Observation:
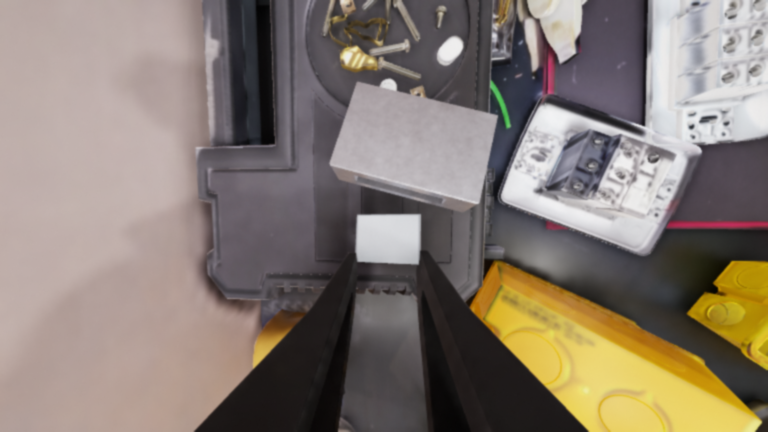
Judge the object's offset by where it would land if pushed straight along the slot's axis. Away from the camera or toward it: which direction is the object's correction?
Toward the camera.
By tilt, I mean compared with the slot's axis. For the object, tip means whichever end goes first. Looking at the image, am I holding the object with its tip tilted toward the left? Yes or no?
Yes
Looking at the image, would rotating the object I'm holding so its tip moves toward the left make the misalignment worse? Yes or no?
Yes
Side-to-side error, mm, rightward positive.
-1.5 mm
